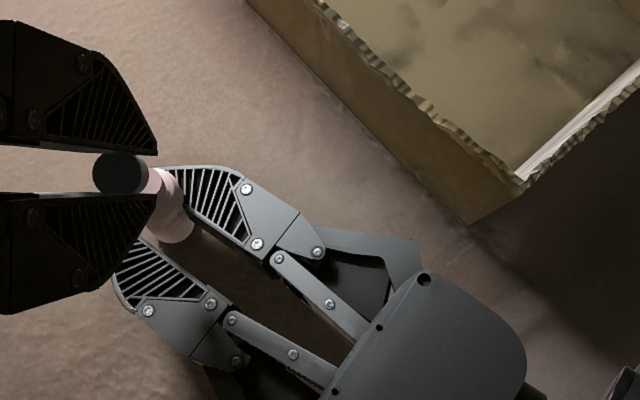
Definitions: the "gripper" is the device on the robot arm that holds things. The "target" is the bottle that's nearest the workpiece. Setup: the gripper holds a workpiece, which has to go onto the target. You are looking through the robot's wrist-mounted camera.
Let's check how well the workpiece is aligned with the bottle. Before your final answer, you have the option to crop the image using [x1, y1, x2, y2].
[90, 120, 200, 230]
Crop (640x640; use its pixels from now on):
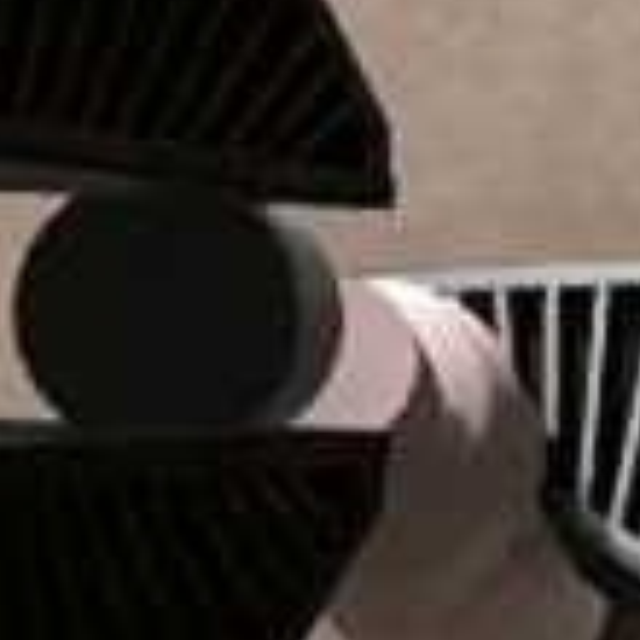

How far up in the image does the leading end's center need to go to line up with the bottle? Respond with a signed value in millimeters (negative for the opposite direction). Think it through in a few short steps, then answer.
Leading end at [214, 318], bottle at [322, 362]
Gap along the axis ≈ 14.1 mm
Pushed straight on, it lands at [262, 381]
Its miss has a component of 20.3 px down in the image
Scale that way ≈ 15.62 px/mm
Offset = 20.3 / 15.62 = 1.3 mm
Answer: +1.3

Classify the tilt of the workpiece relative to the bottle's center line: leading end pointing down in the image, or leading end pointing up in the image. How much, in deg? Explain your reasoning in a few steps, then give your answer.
Leading end at [214, 318]
10 mm back along its center line: [173, 314]
If it were straight, that would be at [175, 268]
The difference has a component of 44.4 px down in the image
At about 17.43 px/mm, that's 44.4 / 17.43 = 2.5 mm
Its top leans asin(2.5 / 10) = 14° that way, so its leading end points up in the image
Answer: 14° up

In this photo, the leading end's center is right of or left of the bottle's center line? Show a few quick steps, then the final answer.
Leading end at [214, 318], bottle at [322, 362]
Gap along the axis ≈ 14.1 mm
Pushed straight on, it lands at [262, 381]
Its miss has a component of 58.8 px left
Scale that way ≈ 16.5 px/mm
Offset = 58.8 / 16.5 = 3.6 mm
Answer: Left
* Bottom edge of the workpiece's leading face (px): [211, 449]
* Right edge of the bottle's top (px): [418, 364]
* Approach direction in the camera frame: [-0.09, 0.23, 0.97]
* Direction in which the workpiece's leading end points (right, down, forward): [-0.09, -0.02, 1.00]
